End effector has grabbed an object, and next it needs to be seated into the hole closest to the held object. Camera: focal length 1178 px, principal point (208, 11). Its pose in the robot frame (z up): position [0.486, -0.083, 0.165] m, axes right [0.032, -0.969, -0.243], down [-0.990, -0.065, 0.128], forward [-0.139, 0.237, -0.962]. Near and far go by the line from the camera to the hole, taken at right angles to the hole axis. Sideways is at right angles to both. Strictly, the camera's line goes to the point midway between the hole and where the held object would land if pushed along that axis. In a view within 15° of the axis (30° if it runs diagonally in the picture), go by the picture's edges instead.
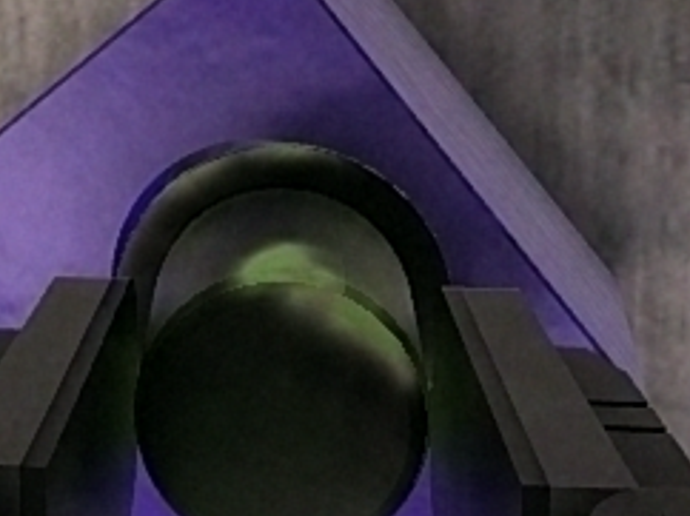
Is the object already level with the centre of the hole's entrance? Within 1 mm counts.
No
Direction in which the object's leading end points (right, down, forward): [0.06, -0.07, 1.00]
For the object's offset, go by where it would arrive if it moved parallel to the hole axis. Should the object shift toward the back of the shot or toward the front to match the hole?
Toward the back
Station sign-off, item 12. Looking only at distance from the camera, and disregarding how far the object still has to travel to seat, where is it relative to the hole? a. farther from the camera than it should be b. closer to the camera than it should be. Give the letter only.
b
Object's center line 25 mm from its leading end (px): (281, 407)
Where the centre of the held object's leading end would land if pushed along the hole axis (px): (303, 265)
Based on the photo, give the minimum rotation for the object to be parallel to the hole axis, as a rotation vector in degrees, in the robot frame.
[-10, -4, 0]
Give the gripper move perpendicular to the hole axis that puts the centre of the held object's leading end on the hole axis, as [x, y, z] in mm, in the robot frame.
[-4.3, 4.2, 0.0]
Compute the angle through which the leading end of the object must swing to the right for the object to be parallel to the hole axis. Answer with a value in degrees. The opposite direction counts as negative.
8
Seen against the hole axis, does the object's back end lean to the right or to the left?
Right
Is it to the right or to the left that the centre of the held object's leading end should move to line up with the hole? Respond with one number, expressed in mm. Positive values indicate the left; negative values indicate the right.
2.1
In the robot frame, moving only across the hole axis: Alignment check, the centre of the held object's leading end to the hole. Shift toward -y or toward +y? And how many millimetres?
+y, 4.2 mm
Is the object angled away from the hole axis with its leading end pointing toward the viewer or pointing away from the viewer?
Away
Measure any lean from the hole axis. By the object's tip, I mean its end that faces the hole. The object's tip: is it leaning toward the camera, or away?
away
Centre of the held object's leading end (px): (282, 308)
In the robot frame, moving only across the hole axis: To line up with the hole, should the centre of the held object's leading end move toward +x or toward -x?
-x
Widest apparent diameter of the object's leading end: 338 px
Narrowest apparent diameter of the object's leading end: 326 px
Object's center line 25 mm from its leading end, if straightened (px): (225, 421)
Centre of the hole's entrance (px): (264, 297)
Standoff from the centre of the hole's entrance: 13.1 mm
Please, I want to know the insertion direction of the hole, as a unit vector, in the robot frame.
[0.00, 0.00, -1.00]
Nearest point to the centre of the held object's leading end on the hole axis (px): (240, 343)
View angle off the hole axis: 24°
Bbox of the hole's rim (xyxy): [111, 139, 429, 450]
